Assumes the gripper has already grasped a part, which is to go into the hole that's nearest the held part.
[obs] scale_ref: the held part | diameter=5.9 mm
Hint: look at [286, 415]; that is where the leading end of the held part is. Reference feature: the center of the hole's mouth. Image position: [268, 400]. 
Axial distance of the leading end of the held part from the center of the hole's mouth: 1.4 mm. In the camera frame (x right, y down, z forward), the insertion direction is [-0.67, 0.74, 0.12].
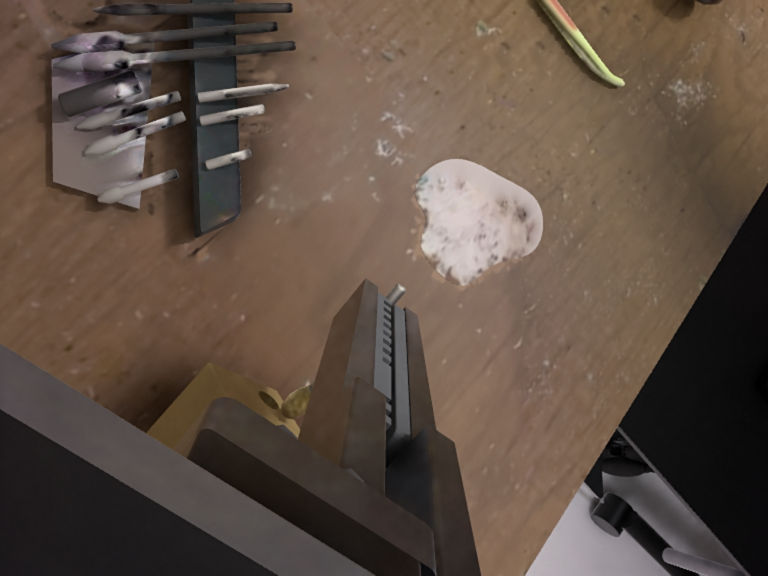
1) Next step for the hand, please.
Tilt the part's tail end 14° further from the camera, pivoting on its leading end. Shift the part 5.8 mm to the left and 3.6 mm further from the camera. Then slide it straight in.
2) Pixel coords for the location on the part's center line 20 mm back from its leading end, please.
[333, 360]
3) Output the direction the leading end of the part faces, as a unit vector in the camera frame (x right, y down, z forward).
[-0.60, 0.71, 0.35]
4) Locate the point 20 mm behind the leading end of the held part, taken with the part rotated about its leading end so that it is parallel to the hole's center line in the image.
[340, 356]
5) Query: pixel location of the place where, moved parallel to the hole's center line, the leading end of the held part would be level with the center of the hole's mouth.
[282, 419]
